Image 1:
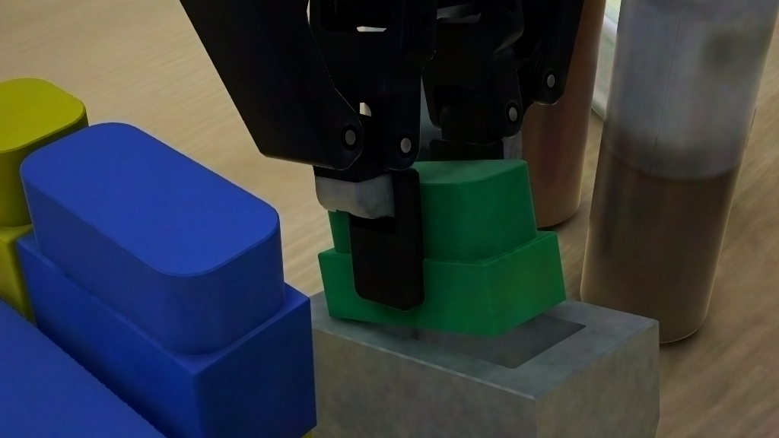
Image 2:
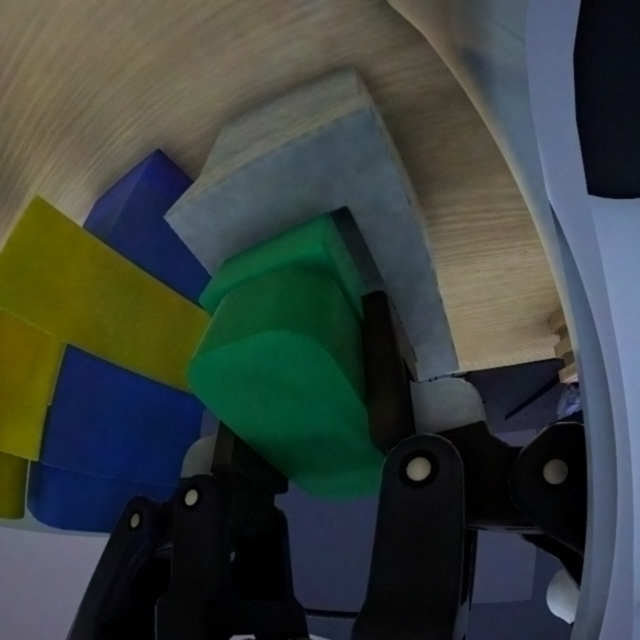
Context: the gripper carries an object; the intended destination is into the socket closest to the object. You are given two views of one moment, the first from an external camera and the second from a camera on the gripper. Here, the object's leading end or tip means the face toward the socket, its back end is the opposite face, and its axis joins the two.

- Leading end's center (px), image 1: [443, 307]
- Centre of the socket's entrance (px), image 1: [457, 320]
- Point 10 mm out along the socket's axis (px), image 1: [455, 287]
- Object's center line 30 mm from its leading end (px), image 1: [425, 203]
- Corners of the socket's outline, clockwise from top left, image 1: [336, 315], [412, 281], [587, 325], [513, 369]
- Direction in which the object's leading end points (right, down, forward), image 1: [0.17, 0.97, 0.19]
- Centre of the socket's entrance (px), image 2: [340, 317]
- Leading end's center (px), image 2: [326, 328]
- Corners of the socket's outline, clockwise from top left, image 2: [232, 257], [347, 204], [418, 362], [334, 385]
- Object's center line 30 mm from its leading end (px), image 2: [319, 412]
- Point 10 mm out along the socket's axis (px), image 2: [341, 342]
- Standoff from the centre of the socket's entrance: 4.7 mm
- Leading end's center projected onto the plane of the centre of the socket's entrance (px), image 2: [326, 317]
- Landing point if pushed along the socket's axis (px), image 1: [444, 323]
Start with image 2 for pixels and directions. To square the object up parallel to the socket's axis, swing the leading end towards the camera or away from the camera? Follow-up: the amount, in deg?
Towards, 7°
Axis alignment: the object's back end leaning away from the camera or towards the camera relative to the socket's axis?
Towards
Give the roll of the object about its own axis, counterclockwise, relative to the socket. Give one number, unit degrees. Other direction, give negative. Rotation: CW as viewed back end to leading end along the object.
0
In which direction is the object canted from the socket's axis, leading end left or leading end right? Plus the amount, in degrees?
Right, 3°
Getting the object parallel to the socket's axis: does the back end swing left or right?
Right
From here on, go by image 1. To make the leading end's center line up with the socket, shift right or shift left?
Right
